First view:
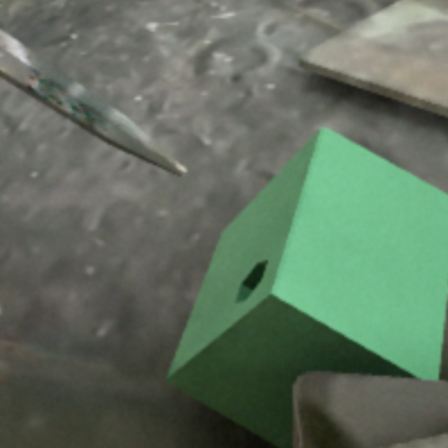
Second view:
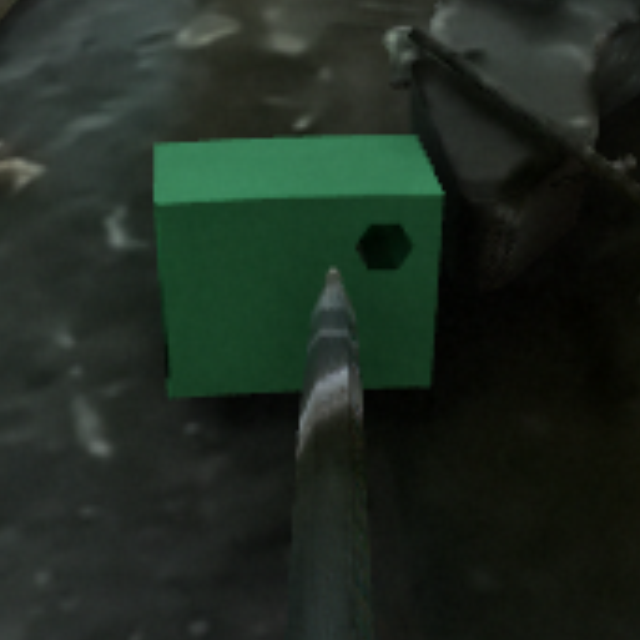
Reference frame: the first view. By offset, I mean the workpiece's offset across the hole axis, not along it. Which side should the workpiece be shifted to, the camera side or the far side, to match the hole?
The camera side, 3 mm.
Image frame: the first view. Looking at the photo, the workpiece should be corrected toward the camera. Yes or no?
Yes
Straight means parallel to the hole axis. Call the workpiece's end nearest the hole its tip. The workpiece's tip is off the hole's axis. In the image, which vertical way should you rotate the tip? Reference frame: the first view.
Up
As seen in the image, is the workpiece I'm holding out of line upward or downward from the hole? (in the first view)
upward
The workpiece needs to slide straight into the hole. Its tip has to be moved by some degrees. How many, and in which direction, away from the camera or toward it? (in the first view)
4.5 degrees, away from the camera.
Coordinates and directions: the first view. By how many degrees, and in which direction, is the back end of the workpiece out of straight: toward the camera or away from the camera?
4.5°, away from the camera
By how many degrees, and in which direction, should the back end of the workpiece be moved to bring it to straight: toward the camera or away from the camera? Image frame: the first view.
4.5°, toward the camera
